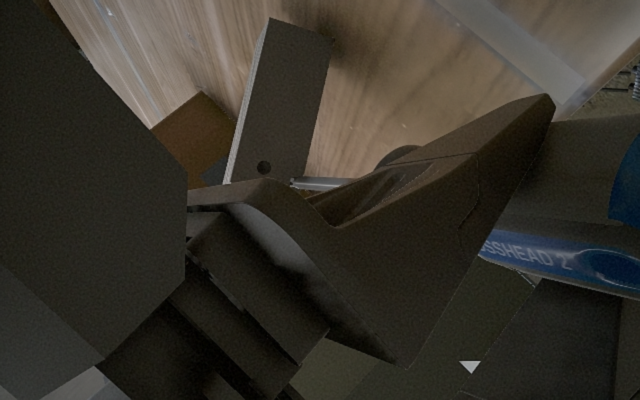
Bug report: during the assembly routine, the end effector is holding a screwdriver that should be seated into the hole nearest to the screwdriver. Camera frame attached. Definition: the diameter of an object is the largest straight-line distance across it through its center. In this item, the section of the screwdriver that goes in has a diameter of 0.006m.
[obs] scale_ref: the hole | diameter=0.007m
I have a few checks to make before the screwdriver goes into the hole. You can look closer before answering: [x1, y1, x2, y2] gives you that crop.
[220, 130, 330, 240]
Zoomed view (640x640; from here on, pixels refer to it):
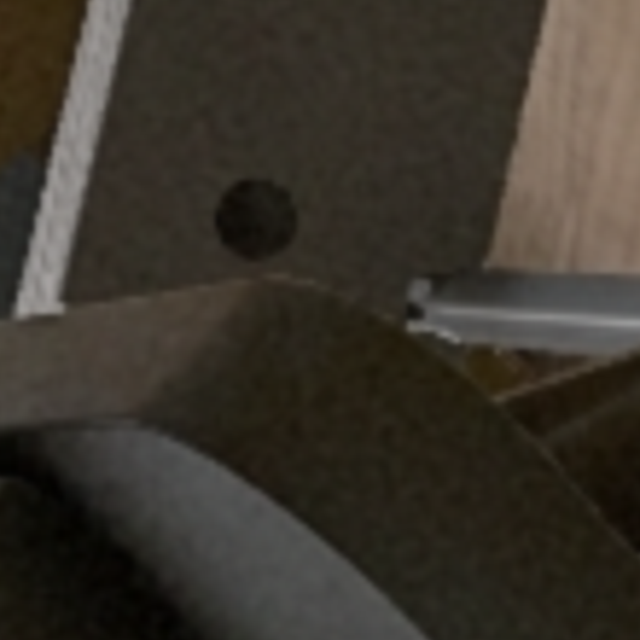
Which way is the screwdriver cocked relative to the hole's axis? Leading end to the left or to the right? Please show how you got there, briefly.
Leading end at (416, 302)
30 mm back along its center line: (549, 312)
If it were straight, that would be at (503, 274)
The difference has a component of 46.7 px to the right
At about 12.98 px/mm, that's 46.7 / 12.98 = 3.6 mm
Its rear end leans asin(3.6 / 30) = 7° that way, so its leading end points to the left
=> Left
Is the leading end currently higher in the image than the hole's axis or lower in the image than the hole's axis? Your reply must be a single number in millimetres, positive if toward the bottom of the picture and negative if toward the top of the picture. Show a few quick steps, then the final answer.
Leading end at (416, 302), hole at (256, 219)
Gap along the axis ≈ 5.1 mm
Pushed straight in, it lands at (403, 306)
Its miss has a component of 83.6 px toward the bottom of the picture
Scale that way ≈ 11.89 px/mm
Offset = 83.6 / 11.89 = 7.0 mm
=> 7.0
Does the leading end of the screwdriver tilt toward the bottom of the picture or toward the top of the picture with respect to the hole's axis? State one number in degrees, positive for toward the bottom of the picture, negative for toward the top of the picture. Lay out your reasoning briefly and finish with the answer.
Leading end at (416, 302)
30 mm back along its center line: (549, 312)
If it were straight, that would be at (503, 274)
The difference has a component of 37.0 px toward the bottom of the picture
At about 13.37 px/mm, that's 37.0 / 13.37 = 2.8 mm
Its rear end leans asin(2.8 / 30) = 5° that way, so its leading end points toward the top of the picture
=> -5
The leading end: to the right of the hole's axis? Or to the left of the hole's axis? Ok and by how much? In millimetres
Right, 12.5 mm
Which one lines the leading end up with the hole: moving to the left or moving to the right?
Left
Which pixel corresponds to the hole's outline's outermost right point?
(297, 220)
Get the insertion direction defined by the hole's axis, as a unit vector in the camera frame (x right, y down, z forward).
[-0.26, 0.04, 0.96]
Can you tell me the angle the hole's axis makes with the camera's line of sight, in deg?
11°
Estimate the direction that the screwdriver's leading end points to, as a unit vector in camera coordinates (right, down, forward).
[-0.38, -0.05, 0.92]
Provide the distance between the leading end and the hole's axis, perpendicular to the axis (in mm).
14.4 mm
